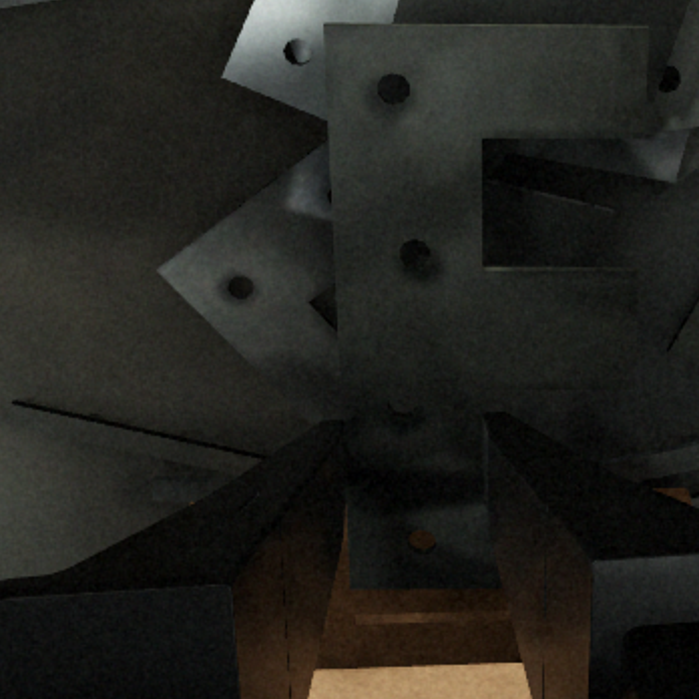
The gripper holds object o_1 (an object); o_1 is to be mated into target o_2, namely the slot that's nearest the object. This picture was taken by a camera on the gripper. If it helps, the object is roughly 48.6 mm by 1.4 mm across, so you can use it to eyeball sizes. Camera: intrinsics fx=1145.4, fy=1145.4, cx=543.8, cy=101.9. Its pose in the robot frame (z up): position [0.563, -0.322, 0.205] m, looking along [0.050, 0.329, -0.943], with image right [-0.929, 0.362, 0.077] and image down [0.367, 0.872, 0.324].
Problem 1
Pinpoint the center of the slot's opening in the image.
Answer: x=489, y=615
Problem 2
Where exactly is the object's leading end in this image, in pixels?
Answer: x=488, y=586
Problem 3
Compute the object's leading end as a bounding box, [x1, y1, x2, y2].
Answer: [350, 583, 626, 589]
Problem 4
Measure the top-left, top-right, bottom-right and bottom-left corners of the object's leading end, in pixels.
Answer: x=351, y=584, x=625, y=583, x=626, y=589, x=350, y=589
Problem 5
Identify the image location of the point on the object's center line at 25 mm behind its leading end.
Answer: x=488, y=465
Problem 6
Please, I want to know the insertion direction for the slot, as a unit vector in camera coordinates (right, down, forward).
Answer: [-0.03, 0.95, 0.32]
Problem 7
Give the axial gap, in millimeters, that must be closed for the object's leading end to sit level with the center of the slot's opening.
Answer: 11.5 mm
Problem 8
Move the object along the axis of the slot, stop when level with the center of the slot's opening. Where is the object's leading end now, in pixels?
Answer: x=487, y=638
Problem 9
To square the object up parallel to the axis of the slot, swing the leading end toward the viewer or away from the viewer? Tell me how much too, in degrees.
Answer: 1° away
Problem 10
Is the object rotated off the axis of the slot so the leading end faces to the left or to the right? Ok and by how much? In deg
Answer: 1° right
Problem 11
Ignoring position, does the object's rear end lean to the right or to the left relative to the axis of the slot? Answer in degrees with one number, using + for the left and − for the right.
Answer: +1
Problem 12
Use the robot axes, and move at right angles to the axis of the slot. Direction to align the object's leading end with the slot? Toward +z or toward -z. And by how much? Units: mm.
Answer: 5.5 mm -z
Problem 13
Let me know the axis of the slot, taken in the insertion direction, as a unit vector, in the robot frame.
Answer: [0.39, 0.92, 0.00]
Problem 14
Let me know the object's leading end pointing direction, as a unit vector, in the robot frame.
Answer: [0.38, 0.93, 0.02]
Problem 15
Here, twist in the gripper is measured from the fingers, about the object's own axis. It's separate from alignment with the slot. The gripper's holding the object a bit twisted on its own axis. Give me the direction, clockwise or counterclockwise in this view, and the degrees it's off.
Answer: Clockwise, 6°
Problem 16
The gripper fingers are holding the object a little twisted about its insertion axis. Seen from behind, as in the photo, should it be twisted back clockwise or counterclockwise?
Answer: Counterclockwise
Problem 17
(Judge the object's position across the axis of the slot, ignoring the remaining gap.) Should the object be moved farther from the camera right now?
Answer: Yes
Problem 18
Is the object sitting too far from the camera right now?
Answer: No
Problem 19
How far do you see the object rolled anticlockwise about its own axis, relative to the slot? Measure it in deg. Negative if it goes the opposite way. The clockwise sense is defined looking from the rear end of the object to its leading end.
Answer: -3
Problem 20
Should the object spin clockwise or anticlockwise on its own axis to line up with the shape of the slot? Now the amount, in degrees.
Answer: 3° anticlockwise
